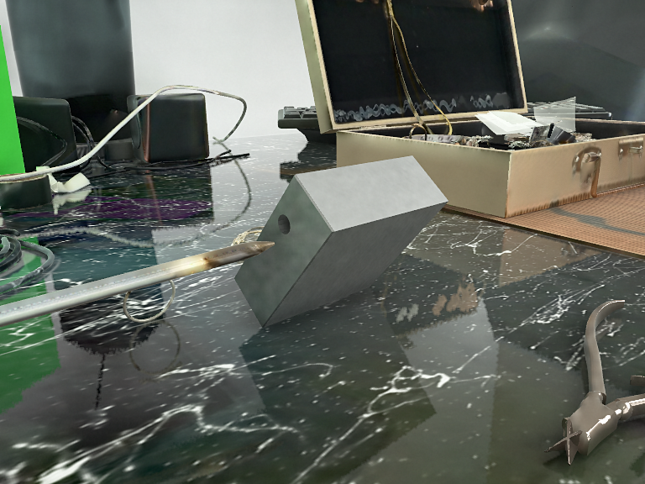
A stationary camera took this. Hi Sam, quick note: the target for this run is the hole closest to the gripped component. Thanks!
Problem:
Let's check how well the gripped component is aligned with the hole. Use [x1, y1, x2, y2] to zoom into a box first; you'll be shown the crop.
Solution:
[170, 170, 300, 300]
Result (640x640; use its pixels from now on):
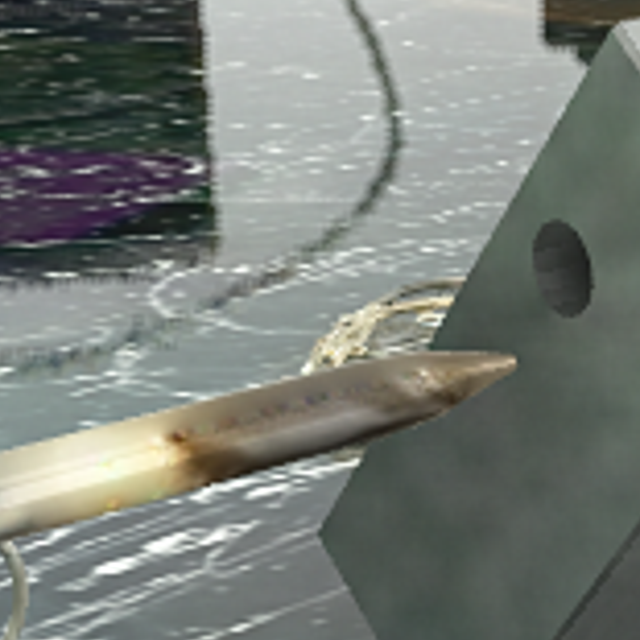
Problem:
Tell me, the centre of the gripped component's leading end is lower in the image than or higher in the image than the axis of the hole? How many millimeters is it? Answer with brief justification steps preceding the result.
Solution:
Leading end at (513, 361), hole at (562, 268)
Gap along the axis ≈ 5.3 mm
Pushed straight in, it lands at (579, 344)
Its miss has a component of 77.7 px toward the bottom of the picture
Scale that way ≈ 15.54 px/mm
Offset = 77.7 / 15.54 = 5.0 mm
=> Lower, 5.0 mm
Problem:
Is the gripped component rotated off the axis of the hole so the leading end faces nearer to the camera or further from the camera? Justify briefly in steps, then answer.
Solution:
If it were straight, the gripped component would be seen about 55° from end-on
It's seen about 67° from end-on
Its back end leans 67 - 55 = 12° further from the camera, so its leading end points nearer to the camera
=> Nearer
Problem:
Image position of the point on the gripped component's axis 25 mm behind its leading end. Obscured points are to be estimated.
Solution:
(132, 459)
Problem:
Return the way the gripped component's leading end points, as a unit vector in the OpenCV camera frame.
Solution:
[0.85, -0.23, 0.47]
